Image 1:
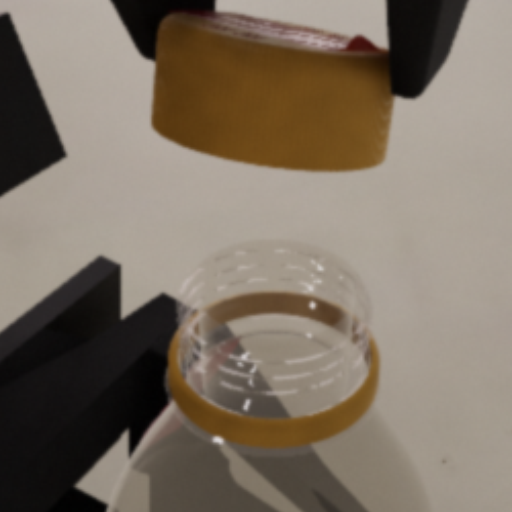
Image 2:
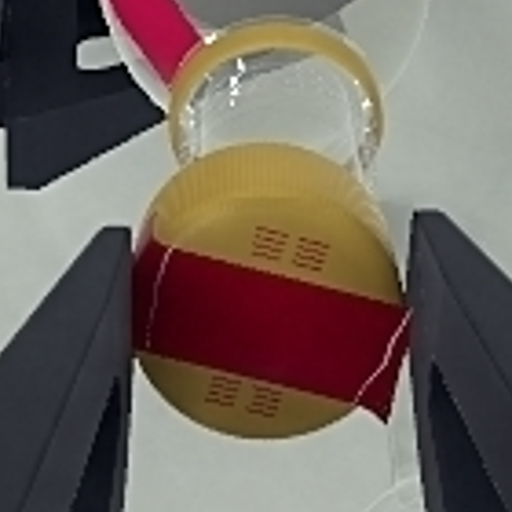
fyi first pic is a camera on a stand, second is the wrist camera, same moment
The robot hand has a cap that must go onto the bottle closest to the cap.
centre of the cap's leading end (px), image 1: (271, 137)
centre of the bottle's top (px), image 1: (277, 287)
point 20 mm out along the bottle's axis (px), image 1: (277, 157)
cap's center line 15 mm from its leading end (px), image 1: (284, 14)
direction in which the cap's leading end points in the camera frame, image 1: [-0.17, 0.89, 0.42]
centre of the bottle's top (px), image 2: (280, 183)
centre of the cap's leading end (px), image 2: (263, 263)
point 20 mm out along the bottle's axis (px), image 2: (286, 294)
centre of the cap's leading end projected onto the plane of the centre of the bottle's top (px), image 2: (259, 155)
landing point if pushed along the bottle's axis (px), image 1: (272, 264)
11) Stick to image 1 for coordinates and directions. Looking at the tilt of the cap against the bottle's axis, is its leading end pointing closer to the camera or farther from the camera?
closer
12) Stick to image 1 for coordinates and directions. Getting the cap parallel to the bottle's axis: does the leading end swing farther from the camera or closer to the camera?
farther
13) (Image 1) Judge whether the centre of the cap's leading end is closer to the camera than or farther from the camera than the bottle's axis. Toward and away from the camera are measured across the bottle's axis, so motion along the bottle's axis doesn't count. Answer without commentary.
farther
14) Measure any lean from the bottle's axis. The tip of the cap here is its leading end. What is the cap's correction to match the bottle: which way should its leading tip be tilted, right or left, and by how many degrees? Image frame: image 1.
Right, 6 degrees
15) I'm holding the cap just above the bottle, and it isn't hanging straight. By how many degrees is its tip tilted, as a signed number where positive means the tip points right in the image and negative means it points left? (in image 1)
-6°
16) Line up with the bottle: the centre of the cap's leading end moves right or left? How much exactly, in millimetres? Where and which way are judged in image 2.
right, 2.6 mm
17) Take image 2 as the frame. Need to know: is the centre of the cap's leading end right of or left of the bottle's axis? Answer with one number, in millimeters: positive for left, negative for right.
2.6
